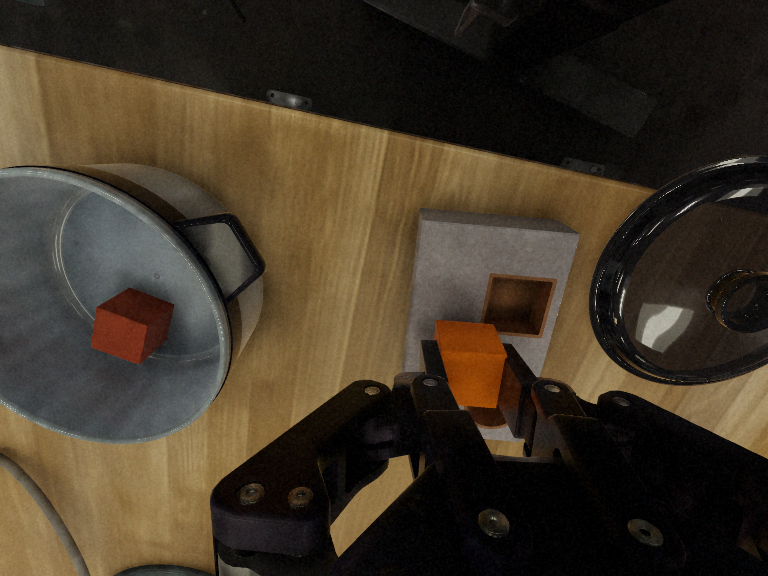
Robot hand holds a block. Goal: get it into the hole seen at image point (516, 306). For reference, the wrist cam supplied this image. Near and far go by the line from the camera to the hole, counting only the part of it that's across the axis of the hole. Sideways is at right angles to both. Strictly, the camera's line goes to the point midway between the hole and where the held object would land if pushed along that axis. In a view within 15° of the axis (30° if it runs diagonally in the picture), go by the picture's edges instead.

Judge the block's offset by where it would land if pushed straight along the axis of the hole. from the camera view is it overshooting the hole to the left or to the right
to the left
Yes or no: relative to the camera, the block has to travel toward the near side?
Yes
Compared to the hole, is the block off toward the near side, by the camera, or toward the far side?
Toward the far side, 3 mm.
